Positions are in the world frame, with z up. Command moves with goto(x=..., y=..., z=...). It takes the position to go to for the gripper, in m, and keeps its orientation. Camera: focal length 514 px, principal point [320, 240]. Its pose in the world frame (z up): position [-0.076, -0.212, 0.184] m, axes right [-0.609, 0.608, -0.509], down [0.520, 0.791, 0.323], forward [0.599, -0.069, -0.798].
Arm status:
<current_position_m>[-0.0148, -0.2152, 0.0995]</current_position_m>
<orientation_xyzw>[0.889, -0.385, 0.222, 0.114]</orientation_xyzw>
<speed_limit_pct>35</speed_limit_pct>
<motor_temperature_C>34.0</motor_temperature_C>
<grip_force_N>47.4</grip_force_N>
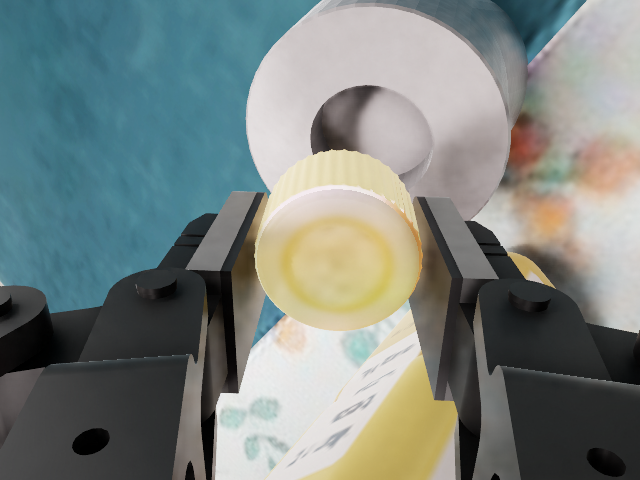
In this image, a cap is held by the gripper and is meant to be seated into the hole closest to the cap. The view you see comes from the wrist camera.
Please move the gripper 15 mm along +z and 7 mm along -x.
goto(x=-0.0218, y=-0.2152, z=0.1145)

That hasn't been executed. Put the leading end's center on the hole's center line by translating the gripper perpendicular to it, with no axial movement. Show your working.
Now at [-0.0148, -0.2152, 0.0995]
Move by [-0.0017, -0.0005, 0.0002]
x: -0.0148 - 0.0017 = -0.0165
y: -0.2152 - 0.0005 = -0.2157
z: 0.0995 + 0.0002 = 0.0997
Answer: goto(x=-0.0165, y=-0.2157, z=0.0997)
